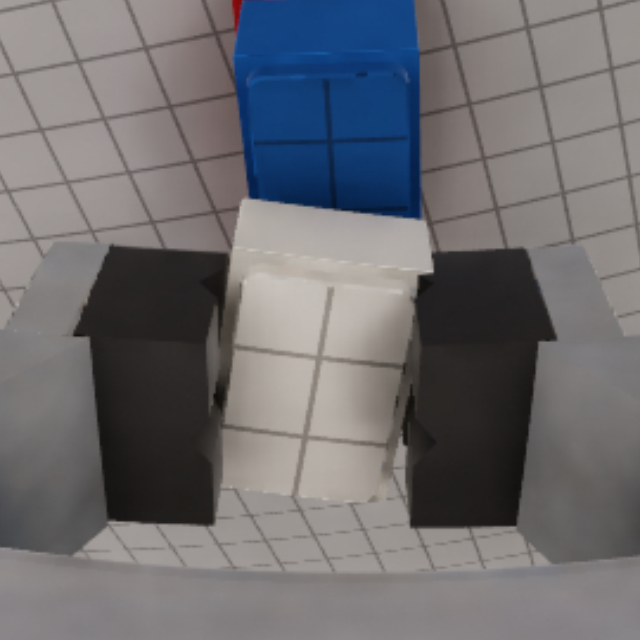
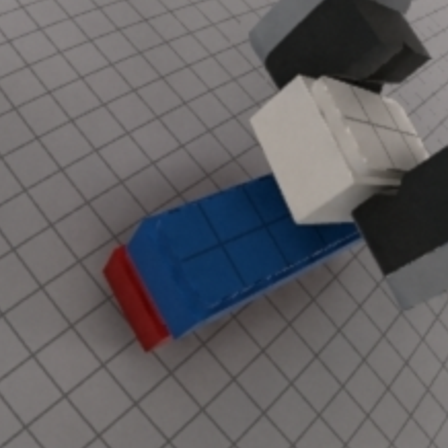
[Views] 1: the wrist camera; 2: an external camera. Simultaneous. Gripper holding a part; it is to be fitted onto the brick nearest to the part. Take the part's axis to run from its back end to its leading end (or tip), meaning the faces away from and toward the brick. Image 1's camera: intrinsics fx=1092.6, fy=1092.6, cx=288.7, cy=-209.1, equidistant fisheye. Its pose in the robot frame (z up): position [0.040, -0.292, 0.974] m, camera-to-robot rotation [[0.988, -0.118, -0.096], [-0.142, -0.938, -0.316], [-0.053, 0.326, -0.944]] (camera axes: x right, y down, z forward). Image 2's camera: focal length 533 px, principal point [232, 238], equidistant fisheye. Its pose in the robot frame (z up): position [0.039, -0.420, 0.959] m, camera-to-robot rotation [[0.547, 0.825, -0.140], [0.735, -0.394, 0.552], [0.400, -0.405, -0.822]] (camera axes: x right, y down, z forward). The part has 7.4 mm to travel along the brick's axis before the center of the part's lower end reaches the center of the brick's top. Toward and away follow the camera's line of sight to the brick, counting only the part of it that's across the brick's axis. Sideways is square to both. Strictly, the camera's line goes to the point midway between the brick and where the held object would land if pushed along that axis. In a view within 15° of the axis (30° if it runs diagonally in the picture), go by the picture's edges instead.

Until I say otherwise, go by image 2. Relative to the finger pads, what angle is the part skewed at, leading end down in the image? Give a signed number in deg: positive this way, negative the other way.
0
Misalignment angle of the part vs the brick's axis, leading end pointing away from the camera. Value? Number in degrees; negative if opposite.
-16
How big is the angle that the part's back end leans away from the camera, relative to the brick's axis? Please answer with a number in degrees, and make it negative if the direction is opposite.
16
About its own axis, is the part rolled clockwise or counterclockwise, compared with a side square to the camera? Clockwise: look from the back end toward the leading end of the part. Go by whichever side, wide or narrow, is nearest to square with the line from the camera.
clockwise
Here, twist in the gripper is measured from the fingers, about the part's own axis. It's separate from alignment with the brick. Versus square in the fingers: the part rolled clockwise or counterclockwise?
clockwise
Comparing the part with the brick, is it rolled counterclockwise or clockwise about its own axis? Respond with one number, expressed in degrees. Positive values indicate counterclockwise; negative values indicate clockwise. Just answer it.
-11
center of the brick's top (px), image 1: [338, 273]
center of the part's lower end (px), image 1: [315, 327]
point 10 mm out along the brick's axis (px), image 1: [336, 351]
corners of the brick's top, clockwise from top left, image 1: [241, 77], [410, 72], [413, 418], [282, 421]
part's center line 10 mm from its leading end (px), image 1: [312, 387]
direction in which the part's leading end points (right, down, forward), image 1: [0.04, -0.05, 1.00]
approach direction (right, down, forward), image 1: [0.05, -0.33, 0.94]
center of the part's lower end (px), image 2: [325, 173]
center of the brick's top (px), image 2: [304, 208]
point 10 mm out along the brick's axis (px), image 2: [340, 176]
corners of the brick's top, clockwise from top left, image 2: [154, 216], [370, 139], [411, 203], [205, 309]
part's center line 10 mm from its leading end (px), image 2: [377, 134]
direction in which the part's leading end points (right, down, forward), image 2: [-0.62, 0.46, 0.64]
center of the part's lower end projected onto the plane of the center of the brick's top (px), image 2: [299, 197]
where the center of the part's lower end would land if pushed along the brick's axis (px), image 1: [318, 270]
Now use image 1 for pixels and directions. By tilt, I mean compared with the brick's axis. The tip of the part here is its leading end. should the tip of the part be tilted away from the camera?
no
